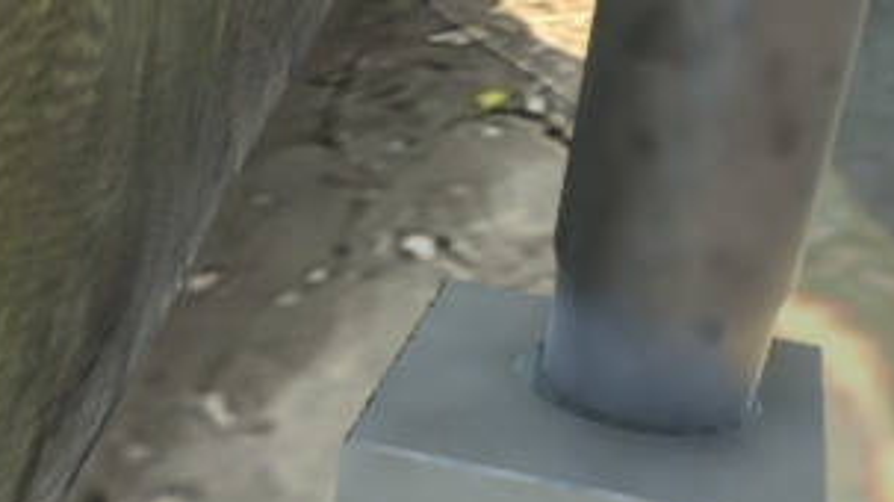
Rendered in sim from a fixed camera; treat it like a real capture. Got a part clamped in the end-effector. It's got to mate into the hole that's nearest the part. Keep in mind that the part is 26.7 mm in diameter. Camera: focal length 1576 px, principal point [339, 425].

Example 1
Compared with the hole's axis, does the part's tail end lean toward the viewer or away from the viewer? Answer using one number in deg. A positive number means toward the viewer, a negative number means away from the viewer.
1
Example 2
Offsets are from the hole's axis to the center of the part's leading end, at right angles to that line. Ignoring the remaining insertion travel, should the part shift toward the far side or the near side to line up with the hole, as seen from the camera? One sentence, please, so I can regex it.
It should shift toward the far side.
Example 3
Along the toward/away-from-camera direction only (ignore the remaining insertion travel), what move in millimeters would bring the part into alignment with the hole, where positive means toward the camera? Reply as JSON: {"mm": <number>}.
{"mm": -2}
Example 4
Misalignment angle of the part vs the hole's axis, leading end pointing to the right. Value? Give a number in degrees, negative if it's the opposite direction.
-1
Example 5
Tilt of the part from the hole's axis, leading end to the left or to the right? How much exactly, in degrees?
left, 1°
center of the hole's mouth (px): [638, 382]
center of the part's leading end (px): [647, 379]
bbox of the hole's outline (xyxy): [516, 334, 761, 436]
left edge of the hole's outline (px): [517, 359]
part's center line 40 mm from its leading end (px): [723, 31]
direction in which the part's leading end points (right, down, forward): [-0.11, 0.89, 0.45]
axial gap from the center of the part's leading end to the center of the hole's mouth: 1 mm
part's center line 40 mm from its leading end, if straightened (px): [717, 28]
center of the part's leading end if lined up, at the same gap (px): [640, 371]
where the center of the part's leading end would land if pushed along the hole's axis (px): [645, 389]
